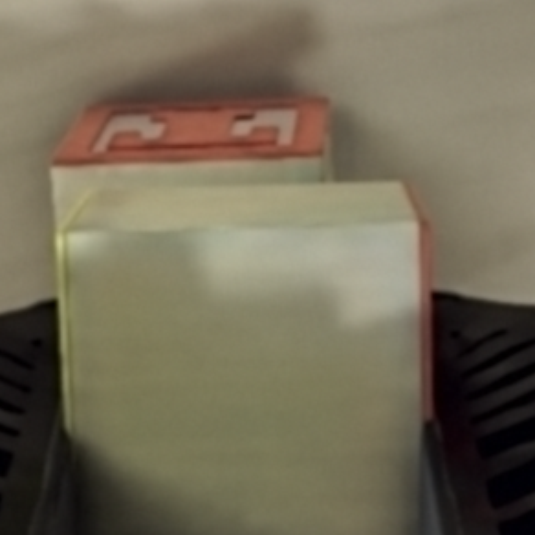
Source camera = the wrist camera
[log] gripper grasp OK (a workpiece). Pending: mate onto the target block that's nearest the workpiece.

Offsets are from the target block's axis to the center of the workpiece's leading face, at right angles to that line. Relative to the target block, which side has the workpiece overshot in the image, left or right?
Right

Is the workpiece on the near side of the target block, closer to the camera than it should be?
Yes

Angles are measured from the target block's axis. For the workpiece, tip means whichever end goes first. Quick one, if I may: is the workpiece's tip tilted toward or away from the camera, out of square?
Away

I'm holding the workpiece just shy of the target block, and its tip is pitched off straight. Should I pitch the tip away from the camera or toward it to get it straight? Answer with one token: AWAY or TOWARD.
TOWARD

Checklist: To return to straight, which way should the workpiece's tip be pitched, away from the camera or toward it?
The tip should be pitched 7.4° toward the camera.
